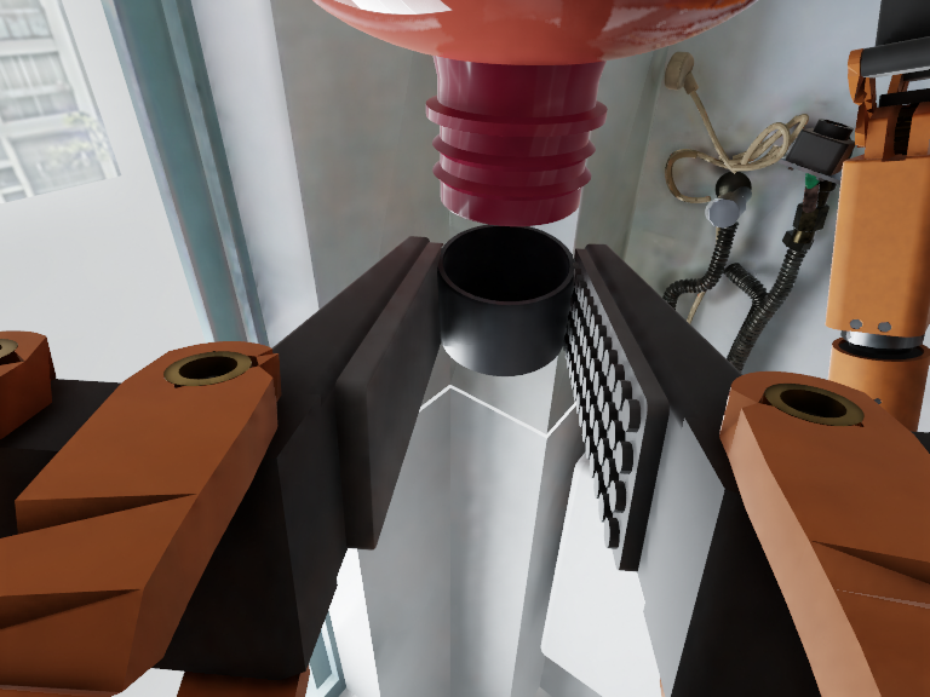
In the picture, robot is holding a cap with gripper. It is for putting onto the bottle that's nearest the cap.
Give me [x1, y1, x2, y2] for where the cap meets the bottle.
[370, 120, 650, 400]
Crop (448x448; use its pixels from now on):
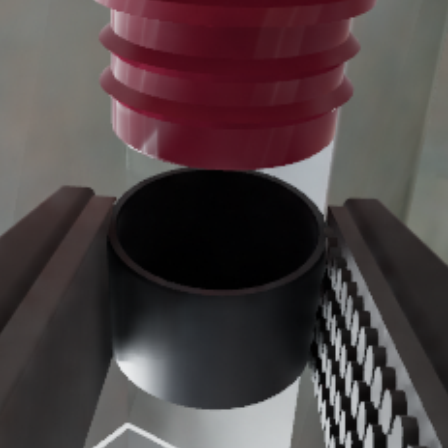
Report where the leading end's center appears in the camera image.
[217, 224]
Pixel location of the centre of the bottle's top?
[222, 130]
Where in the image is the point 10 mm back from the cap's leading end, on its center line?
[212, 290]
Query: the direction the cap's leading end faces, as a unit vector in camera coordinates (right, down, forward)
[0.00, -0.71, -0.71]
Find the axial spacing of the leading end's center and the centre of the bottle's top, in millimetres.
13.7
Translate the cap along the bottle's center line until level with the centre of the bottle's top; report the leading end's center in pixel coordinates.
[224, 107]
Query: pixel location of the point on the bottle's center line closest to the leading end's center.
[214, 252]
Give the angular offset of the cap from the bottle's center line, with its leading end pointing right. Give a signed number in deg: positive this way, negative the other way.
0
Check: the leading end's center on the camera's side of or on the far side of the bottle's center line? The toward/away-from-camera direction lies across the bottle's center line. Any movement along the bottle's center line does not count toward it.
Far side
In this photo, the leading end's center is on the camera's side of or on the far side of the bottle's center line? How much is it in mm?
7.0 mm to the far side
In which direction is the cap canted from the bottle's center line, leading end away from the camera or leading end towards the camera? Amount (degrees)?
10 degrees towards
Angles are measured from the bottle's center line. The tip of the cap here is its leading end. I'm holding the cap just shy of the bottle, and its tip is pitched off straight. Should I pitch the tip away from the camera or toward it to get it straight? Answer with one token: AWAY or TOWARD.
AWAY
